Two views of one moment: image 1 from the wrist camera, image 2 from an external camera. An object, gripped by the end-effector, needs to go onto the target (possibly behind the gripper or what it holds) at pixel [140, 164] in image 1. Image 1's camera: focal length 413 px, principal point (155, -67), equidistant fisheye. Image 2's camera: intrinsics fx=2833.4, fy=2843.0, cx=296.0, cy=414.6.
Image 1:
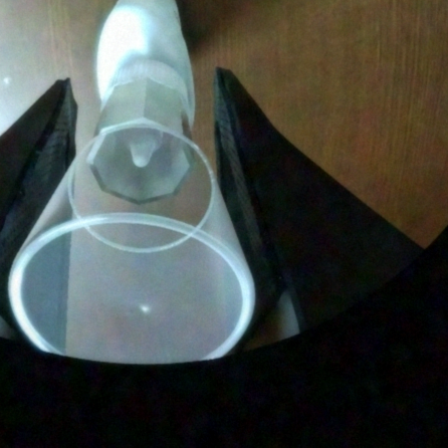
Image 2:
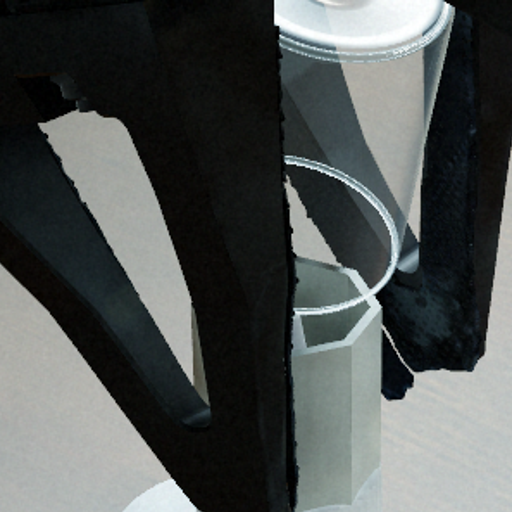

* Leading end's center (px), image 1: (141, 191)
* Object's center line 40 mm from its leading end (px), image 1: (130, 305)
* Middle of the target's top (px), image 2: (286, 305)
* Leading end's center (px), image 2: (284, 234)
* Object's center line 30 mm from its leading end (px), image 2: (320, 55)
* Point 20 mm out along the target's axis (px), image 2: (284, 176)
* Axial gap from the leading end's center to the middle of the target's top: 11.6 mm
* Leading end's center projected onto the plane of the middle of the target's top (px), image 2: (285, 308)
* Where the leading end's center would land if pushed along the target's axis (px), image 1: (143, 162)

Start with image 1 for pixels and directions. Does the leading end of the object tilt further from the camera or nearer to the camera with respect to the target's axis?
Further

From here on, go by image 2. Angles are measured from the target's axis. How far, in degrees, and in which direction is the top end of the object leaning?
9° to the right

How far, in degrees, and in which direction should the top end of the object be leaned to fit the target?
9° to the left
